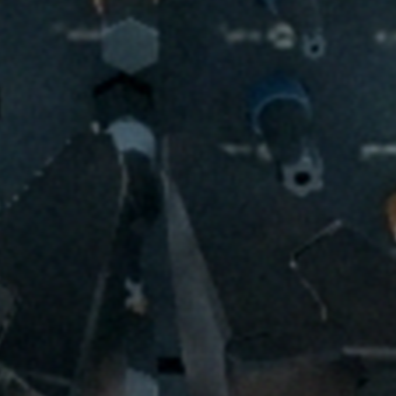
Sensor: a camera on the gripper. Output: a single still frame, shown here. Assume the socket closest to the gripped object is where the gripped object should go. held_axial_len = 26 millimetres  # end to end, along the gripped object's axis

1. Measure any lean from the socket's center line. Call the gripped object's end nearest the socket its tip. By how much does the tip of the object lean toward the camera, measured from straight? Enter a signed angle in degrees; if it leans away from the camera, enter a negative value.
-7°

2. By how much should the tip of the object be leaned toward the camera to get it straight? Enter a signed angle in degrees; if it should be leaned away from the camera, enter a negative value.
7°

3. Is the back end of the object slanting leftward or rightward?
It slants rightward.

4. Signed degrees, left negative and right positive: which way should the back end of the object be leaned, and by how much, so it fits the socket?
-3°
